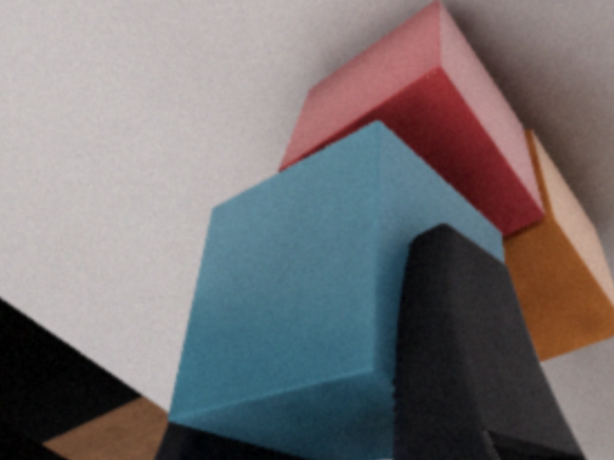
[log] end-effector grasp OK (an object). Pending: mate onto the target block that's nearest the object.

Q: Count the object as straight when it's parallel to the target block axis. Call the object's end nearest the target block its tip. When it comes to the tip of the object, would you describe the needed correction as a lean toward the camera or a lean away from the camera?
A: Away
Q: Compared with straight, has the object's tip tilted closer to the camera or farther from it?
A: Closer to the camera.
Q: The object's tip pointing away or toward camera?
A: toward
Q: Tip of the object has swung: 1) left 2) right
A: 1
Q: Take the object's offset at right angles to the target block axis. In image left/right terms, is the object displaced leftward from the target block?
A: Yes
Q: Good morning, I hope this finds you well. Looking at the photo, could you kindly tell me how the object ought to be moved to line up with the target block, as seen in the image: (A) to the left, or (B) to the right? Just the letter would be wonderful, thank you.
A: B
